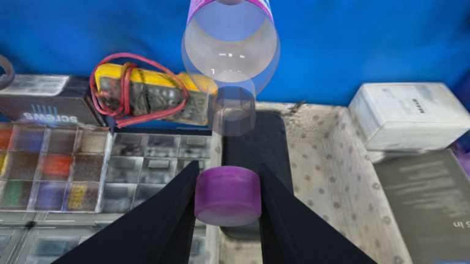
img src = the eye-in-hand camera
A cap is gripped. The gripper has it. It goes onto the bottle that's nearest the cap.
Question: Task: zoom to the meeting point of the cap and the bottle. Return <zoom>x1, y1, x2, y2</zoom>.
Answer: <zoom>120, 40, 310, 230</zoom>
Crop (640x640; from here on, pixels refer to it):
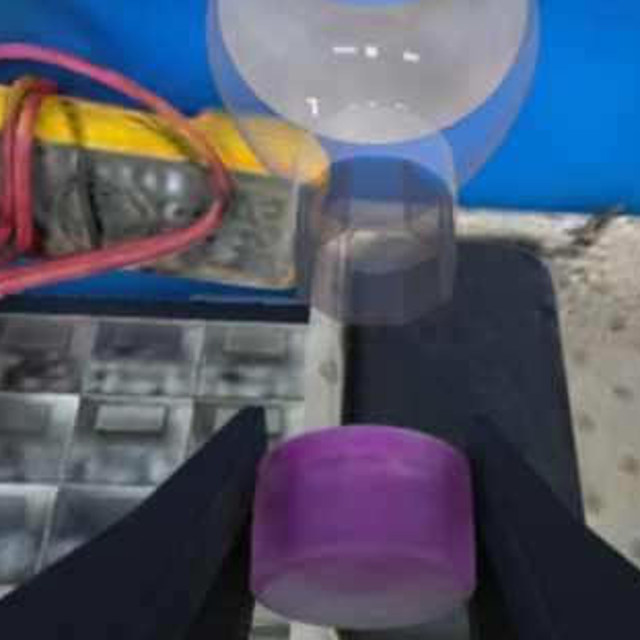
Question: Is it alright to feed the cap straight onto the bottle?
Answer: No. Move the cap 1.8 mm right and 14.4 mm closer to the camera. Then push it straight on.
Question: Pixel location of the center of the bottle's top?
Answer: (375, 278)
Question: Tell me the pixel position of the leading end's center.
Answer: (363, 476)
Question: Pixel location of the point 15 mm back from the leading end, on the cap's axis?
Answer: (363, 582)
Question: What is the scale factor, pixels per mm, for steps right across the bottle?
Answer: 6.9
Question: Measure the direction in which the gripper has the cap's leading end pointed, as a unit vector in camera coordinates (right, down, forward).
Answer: [-0.01, -0.79, 0.61]
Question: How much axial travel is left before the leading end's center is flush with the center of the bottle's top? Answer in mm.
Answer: 24.5 mm
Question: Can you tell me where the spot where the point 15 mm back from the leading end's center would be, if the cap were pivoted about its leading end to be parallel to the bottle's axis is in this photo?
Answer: (363, 583)
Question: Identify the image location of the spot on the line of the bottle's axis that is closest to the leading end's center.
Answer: (376, 427)
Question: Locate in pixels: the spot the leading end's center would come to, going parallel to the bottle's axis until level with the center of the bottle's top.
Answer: (363, 335)
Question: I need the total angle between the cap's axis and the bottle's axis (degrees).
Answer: 0.9°
